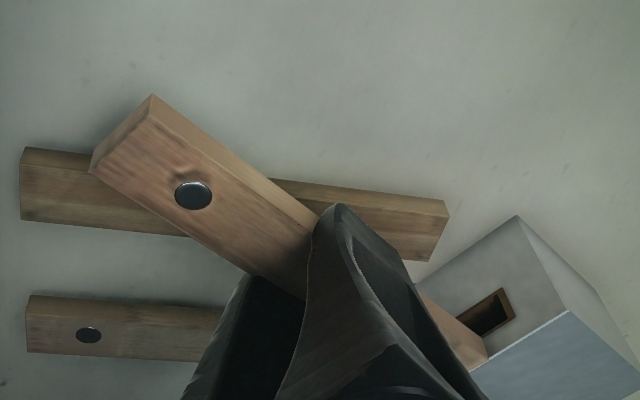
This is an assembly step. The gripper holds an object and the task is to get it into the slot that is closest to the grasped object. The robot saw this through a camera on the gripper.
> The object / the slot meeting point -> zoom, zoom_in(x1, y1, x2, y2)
zoom_in(370, 230, 540, 400)
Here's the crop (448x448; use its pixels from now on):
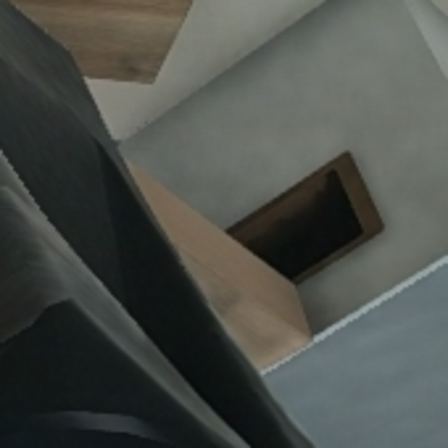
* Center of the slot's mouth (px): [271, 250]
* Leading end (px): [232, 354]
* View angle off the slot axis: 42 degrees

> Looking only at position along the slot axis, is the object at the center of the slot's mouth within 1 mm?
Yes
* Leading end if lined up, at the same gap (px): [267, 247]
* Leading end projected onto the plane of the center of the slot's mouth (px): [236, 356]

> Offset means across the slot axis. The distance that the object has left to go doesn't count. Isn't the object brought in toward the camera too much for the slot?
Yes

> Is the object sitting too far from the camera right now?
No

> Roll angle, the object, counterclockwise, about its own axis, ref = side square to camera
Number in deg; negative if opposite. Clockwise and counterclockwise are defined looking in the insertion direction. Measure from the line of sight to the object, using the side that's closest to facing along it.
-34

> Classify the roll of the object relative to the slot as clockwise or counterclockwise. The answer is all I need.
Clockwise

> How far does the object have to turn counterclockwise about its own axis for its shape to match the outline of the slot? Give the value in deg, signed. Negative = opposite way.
3
